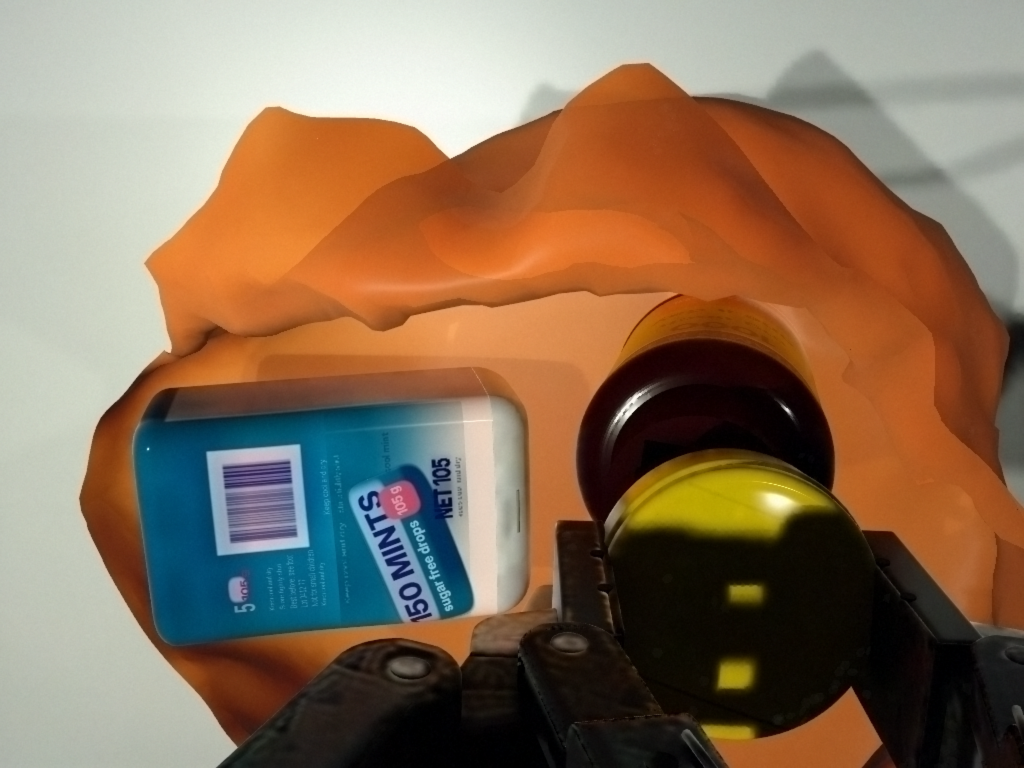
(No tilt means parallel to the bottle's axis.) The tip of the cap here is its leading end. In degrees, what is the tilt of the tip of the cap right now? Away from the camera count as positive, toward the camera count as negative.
+5.5°

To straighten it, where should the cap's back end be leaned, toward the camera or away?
It should be leaned away from the camera.

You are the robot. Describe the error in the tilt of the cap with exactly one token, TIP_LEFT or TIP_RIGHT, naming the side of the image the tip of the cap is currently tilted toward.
TIP_LEFT

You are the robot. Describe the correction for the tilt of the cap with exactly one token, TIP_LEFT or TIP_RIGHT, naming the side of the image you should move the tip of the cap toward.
TIP_RIGHT

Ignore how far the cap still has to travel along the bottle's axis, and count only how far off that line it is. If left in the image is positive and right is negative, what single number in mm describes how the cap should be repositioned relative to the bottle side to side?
+5.2 mm

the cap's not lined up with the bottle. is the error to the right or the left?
to the right

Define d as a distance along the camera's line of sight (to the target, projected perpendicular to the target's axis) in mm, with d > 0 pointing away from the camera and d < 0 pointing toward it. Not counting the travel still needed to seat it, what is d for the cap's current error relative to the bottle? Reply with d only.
2.9

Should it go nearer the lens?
Yes
